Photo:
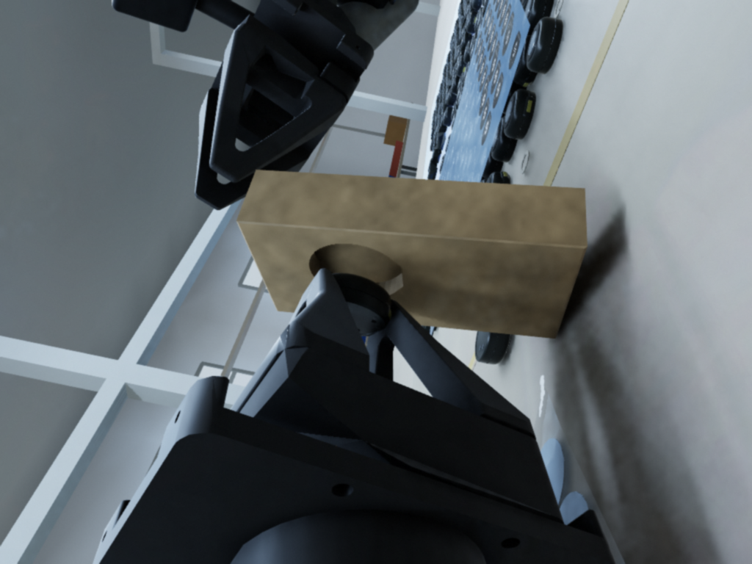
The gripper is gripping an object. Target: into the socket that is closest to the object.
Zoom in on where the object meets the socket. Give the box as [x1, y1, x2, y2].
[260, 210, 420, 370]
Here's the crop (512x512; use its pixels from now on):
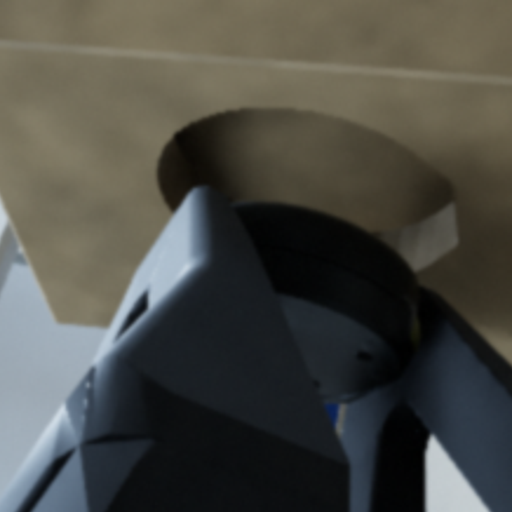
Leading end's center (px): [302, 247]
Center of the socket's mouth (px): [309, 201]
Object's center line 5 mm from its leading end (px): [292, 286]
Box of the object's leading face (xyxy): [191, 188, 414, 301]
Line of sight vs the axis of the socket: 57°
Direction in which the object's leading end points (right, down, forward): [0.21, -0.87, 0.45]
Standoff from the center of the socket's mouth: 6.3 mm
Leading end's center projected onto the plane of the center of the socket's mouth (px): [312, 201]
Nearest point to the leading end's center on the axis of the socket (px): [298, 247]
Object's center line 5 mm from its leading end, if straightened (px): [294, 284]

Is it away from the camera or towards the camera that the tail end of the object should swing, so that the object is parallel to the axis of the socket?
Towards

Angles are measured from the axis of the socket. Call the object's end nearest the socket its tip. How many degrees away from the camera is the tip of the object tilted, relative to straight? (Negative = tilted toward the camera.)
-6°

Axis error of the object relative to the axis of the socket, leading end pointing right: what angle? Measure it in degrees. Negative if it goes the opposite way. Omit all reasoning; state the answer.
2

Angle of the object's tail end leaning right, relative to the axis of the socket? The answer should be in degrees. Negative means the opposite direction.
-2
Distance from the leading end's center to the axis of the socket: 0.4 mm
